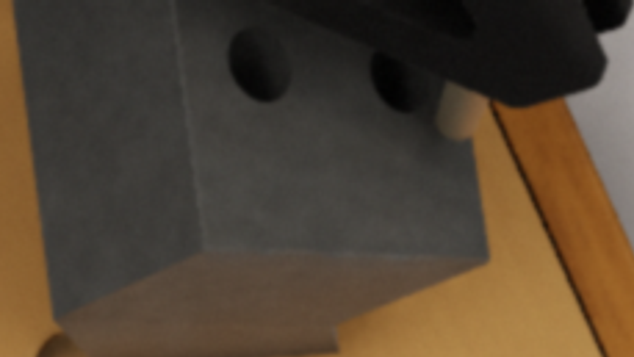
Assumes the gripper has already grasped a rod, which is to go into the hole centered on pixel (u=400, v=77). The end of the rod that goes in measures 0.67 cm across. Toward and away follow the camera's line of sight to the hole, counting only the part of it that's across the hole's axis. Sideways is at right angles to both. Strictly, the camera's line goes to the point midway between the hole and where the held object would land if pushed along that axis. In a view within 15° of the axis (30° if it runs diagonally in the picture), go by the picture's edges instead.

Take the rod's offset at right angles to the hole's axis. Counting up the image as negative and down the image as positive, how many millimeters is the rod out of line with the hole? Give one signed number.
+8 mm

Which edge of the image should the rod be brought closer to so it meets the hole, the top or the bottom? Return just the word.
top

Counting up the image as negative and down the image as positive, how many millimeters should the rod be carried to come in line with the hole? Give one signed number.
-8 mm

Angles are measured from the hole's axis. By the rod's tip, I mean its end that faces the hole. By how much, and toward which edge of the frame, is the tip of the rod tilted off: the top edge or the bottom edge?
23.7° toward the bottom edge

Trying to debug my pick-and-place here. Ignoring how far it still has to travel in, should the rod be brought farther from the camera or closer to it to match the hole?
Closer

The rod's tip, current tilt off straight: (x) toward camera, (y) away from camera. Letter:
y
